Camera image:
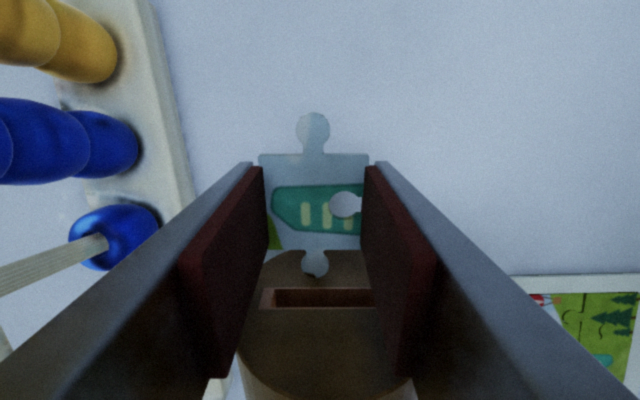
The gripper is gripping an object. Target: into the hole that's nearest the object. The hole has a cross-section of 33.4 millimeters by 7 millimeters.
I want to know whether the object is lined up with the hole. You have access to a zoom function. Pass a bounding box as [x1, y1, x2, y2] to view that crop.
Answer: [150, 0, 460, 310]
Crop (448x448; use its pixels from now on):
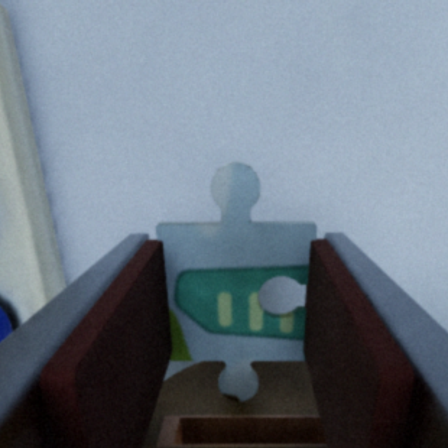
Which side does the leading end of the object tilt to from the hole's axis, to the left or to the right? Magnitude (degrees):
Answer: 1 degree left
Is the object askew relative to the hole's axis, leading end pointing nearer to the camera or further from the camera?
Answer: Nearer
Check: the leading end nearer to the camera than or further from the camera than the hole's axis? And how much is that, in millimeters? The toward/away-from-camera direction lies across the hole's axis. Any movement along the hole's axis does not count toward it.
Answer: 8.6 mm further
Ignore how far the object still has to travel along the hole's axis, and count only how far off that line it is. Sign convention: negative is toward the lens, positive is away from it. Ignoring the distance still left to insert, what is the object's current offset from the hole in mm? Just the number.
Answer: 8.6
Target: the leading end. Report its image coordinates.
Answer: [238, 398]
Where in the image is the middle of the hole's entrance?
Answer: [260, 430]
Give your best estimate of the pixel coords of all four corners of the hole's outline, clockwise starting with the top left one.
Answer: [179, 417], [341, 417], [349, 443], [173, 444]
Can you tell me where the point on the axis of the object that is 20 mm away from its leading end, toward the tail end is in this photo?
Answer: [237, 316]
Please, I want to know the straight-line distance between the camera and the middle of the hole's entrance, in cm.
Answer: 8.3 cm
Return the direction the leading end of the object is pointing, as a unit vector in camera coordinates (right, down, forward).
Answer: [0.00, 0.92, 0.40]
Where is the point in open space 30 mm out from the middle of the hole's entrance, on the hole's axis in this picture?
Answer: [261, 294]
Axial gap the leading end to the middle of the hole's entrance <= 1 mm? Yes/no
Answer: Yes
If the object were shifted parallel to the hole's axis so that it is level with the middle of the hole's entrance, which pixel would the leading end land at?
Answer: [238, 400]
